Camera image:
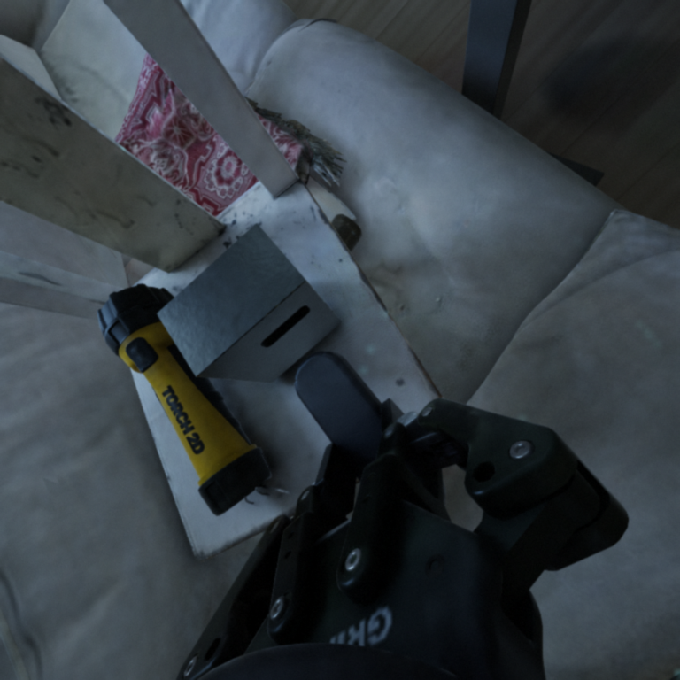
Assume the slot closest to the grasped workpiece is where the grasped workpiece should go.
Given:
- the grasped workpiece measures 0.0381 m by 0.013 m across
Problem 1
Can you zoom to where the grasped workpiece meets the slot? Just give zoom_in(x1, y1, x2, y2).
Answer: zoom_in(200, 260, 410, 470)
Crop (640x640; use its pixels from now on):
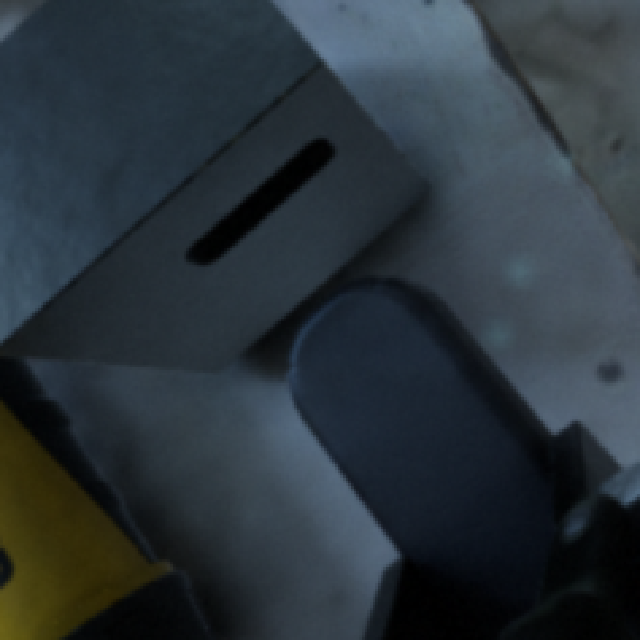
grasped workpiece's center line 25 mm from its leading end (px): [399, 397]
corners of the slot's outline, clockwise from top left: [177, 257], [319, 133], [340, 152], [208, 268]
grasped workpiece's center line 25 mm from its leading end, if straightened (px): [399, 396]
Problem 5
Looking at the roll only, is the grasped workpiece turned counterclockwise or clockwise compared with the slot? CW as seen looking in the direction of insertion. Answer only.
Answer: counterclockwise
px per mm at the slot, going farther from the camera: 2.0
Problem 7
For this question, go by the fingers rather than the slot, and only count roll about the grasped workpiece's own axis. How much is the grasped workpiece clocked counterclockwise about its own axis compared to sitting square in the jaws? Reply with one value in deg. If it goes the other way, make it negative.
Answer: 5
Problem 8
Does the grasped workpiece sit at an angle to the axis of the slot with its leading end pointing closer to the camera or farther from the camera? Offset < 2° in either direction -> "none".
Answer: none
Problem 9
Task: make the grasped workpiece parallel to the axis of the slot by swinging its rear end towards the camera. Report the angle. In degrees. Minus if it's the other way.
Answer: 1
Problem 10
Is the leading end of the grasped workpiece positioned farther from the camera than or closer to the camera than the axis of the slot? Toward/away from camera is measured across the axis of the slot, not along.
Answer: farther
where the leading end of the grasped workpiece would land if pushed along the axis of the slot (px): [258, 215]
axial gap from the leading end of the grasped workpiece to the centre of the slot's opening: 25.0 mm
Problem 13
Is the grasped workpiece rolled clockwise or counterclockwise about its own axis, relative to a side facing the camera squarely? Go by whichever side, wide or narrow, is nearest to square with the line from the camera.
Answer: counterclockwise
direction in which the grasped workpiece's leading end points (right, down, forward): [-0.61, -0.74, 0.26]
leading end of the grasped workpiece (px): [326, 302]
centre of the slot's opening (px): [261, 203]
